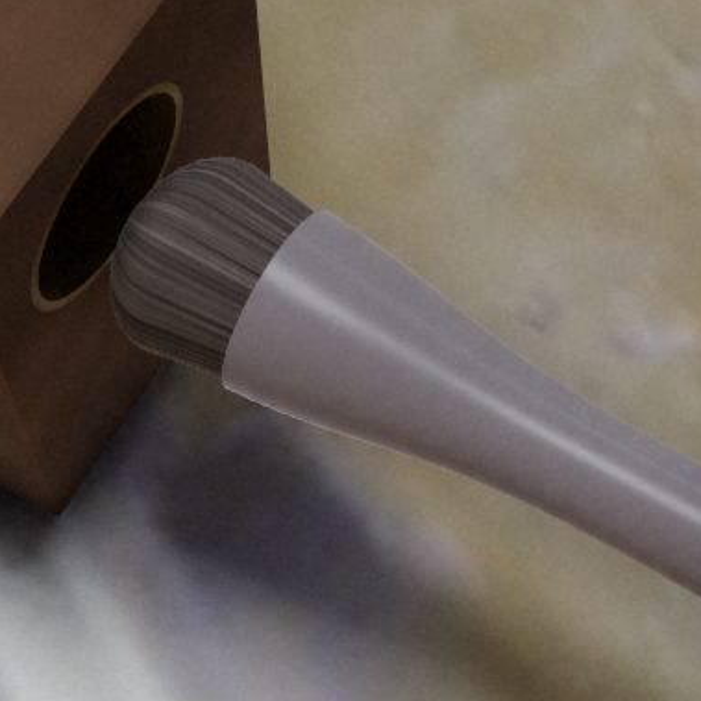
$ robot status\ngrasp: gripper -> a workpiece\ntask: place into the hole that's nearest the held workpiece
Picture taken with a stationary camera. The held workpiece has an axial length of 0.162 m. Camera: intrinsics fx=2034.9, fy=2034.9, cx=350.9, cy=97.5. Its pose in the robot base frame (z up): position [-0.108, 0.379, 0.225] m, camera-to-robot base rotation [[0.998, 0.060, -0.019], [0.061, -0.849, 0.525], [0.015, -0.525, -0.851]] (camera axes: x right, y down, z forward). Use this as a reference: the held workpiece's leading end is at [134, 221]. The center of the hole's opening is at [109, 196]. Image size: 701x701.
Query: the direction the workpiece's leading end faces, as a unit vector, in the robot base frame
[-0.89, 0.46, -0.01]
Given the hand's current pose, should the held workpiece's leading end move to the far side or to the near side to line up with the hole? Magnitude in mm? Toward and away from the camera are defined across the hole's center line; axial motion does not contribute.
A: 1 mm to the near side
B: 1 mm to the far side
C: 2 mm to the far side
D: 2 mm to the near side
D
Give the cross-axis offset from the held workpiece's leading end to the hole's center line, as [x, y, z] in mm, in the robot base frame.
[0.0, 0.1, 1.8]
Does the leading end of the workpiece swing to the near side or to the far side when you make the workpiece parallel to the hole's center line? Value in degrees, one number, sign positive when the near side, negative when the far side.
1.0
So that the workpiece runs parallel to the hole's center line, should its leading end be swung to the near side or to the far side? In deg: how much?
Near side, 1.0°
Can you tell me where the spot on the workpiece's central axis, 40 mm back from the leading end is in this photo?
[587, 468]
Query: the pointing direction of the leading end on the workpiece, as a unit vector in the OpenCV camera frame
[-0.86, -0.44, 0.27]
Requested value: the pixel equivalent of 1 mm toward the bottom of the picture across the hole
12.9
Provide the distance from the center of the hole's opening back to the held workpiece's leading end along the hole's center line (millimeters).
2 mm
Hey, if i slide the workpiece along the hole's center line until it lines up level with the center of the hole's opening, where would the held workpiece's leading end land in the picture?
[110, 208]
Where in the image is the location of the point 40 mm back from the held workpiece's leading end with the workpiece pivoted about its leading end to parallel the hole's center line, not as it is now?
[588, 468]
